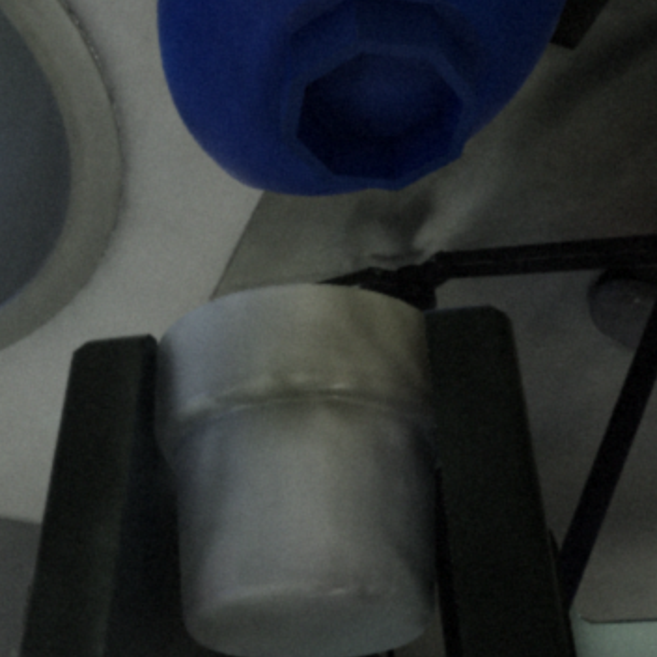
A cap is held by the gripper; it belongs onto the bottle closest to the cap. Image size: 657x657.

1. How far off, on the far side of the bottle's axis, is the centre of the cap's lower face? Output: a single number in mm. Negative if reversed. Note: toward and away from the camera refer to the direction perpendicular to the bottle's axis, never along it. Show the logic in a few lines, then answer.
Leading end at [303, 356], bottle at [379, 120]
Gap along the axis ≈ 27.4 mm
Pushed straight on, it lands at [296, 142]
Its miss has a component of 16.7 px away from the camera
Scale that way ≈ 7.84 px/mm
Offset = 16.7 / 7.84 = 2.1 mm
Answer: +2.1

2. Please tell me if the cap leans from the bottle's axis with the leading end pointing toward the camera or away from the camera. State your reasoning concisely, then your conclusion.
If it were straight, the cap would be seen about 51° from end-on
It's seen about 62° from end-on
Its back end leans 62 - 51 = 11° away from the camera, so its leading end points toward the camera
Answer: toward

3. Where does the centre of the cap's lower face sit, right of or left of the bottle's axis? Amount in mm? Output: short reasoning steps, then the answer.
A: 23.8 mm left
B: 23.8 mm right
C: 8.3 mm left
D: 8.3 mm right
Leading end at [303, 356], bottle at [379, 120]
Gap along the axis ≈ 27.4 mm
Pushed straight on, it lands at [296, 142]
Its miss has a component of 84.3 px left
Scale that way ≈ 10.16 px/mm
Offset = 84.3 / 10.16 = 8.3 mm
Answer: C

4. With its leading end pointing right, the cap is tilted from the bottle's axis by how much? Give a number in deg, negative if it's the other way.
+1
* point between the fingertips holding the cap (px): [307, 397]
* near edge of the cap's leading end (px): [292, 280]
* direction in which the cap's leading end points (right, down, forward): [-0.04, -0.87, 0.48]
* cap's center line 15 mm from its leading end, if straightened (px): [308, 507]
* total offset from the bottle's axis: 8.6 mm
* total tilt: 12°
